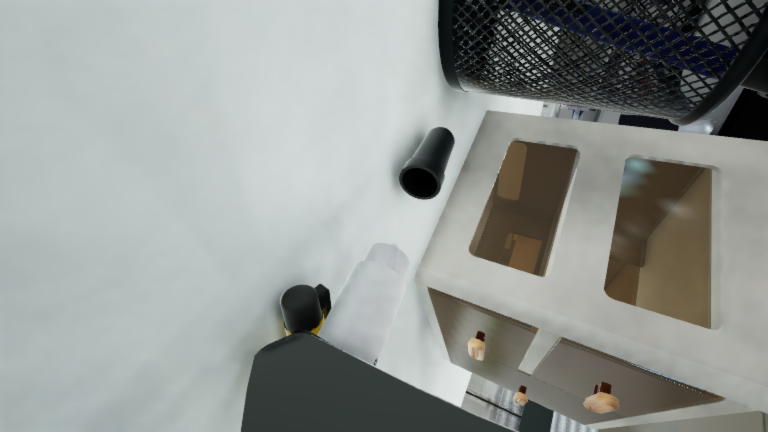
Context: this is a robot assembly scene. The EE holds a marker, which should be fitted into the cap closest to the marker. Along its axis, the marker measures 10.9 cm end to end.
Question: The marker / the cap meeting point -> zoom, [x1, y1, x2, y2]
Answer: [230, 90, 560, 420]
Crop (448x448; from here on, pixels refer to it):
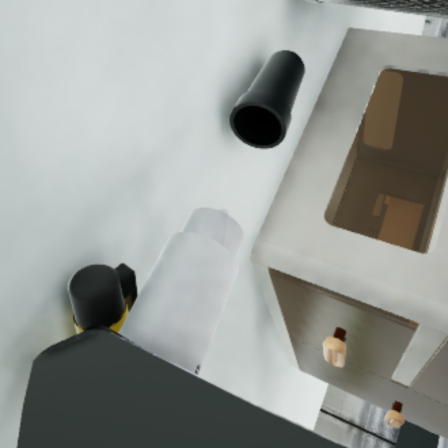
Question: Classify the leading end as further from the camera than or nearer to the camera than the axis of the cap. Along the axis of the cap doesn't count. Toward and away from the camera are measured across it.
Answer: nearer
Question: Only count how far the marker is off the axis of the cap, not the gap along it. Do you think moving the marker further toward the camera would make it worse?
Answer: Yes
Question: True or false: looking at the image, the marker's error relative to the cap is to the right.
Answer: True
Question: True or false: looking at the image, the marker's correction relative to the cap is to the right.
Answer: False
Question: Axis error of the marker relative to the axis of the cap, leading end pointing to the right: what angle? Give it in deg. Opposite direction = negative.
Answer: -1
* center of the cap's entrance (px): (257, 126)
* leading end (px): (224, 210)
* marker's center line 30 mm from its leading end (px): (167, 334)
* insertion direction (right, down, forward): [0.37, -0.68, 0.64]
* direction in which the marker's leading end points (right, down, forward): [0.36, -0.68, 0.64]
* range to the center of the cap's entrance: 12.3 cm
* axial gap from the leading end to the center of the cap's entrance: 34 mm
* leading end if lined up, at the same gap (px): (213, 217)
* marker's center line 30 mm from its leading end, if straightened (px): (166, 334)
